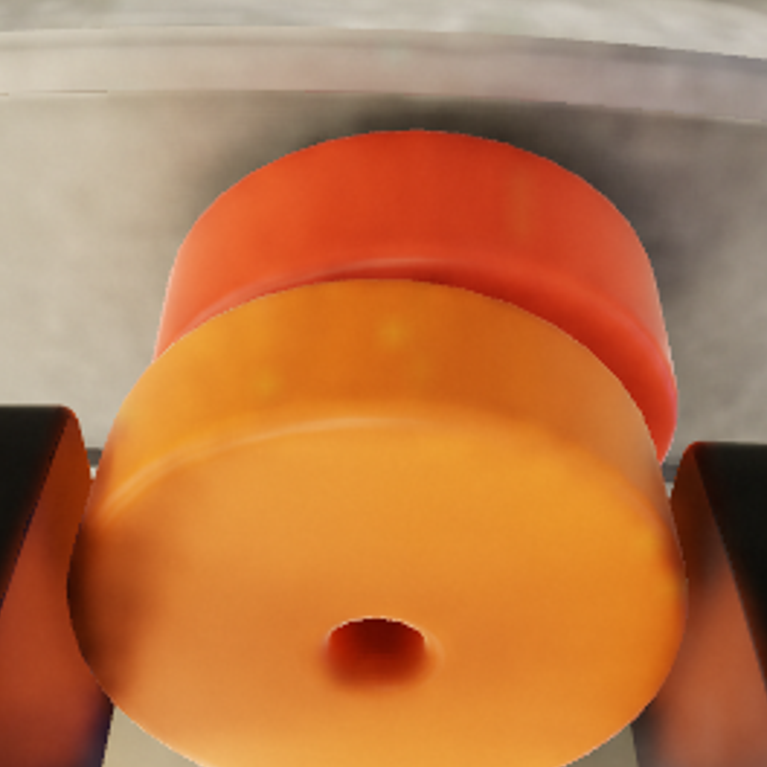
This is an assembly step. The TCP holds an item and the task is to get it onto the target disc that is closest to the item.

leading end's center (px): x=380, y=508
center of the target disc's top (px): x=411, y=453
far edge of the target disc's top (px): x=406, y=581
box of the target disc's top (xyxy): [145, 264, 680, 580]
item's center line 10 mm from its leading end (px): x=376, y=636
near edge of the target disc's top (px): x=419, y=259
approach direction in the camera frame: [0.01, -0.80, 0.60]
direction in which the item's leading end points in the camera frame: [-0.01, -0.64, 0.77]
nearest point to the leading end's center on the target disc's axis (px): x=411, y=506
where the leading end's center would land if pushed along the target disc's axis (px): x=381, y=455
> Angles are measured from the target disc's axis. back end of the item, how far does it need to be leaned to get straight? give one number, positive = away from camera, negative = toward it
+13.3°
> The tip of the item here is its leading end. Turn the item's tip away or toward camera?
toward
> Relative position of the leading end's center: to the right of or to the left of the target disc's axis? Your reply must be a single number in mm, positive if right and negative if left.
-1.9
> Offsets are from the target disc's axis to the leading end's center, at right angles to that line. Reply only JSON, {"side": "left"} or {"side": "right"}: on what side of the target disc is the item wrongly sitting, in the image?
{"side": "left"}
